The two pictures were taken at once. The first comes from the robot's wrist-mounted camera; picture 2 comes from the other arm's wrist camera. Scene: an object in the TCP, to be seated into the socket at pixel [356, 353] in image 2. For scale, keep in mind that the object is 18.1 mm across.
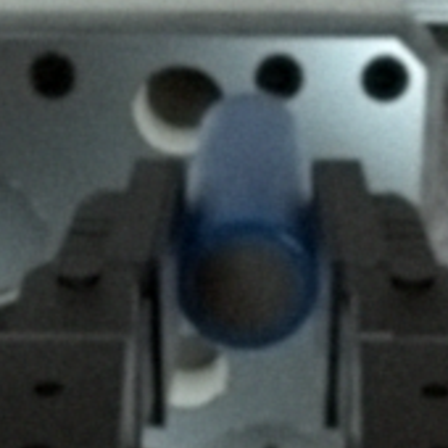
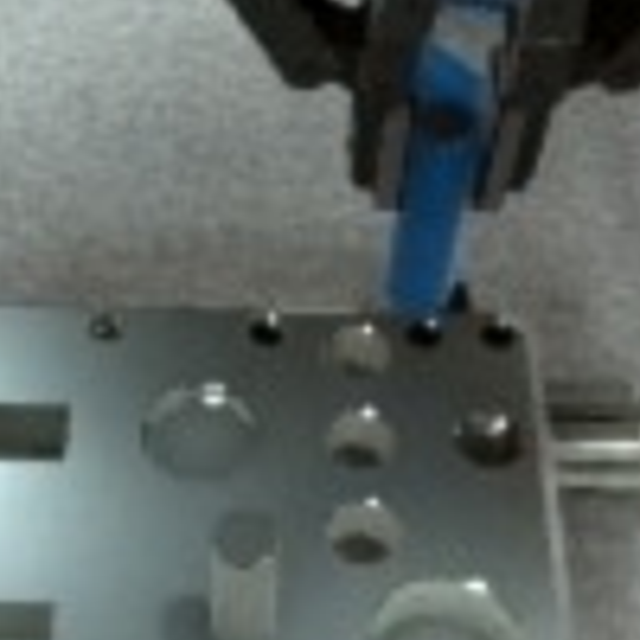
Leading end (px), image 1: (250, 139)
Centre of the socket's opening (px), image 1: (180, 111)
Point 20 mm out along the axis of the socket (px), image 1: (173, 141)
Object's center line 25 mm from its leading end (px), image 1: (249, 186)
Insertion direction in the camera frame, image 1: [0.03, -0.26, 0.97]
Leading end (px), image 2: (415, 290)
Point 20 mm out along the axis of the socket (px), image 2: (362, 310)
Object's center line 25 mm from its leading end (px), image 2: (426, 228)
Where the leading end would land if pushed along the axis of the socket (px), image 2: (405, 347)
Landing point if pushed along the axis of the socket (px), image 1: (251, 99)
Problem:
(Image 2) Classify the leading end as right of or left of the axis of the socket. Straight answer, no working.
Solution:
Right
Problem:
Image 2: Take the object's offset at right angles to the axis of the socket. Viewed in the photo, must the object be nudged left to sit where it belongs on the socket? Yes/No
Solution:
Yes
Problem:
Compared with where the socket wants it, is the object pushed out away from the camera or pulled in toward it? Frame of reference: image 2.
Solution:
Pushed out
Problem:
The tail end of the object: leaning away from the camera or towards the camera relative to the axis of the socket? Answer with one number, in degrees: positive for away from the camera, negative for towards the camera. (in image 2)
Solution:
1
